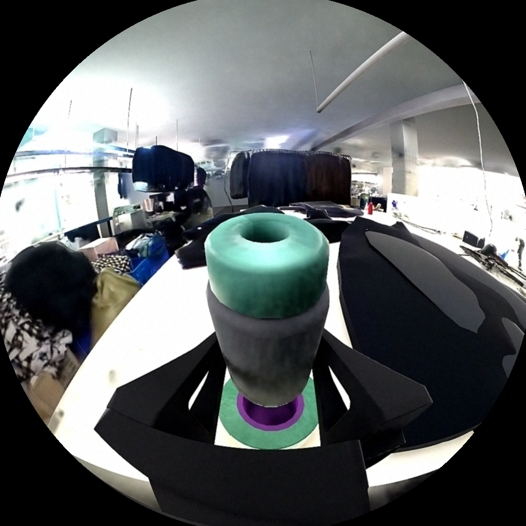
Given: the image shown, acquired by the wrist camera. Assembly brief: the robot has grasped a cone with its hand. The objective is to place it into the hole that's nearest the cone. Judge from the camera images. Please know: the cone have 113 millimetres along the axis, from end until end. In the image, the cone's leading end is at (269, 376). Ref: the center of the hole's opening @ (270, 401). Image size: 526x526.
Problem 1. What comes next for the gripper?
Swing the cone's tail end 11° to the far side, pivoting on its bottom. Move the cone 5.3 mm to the far side. Then push it straight in.
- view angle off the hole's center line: 25°
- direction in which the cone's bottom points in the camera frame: [0.03, 0.83, 0.55]
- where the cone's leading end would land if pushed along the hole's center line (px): (270, 406)
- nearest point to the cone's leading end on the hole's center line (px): (269, 371)
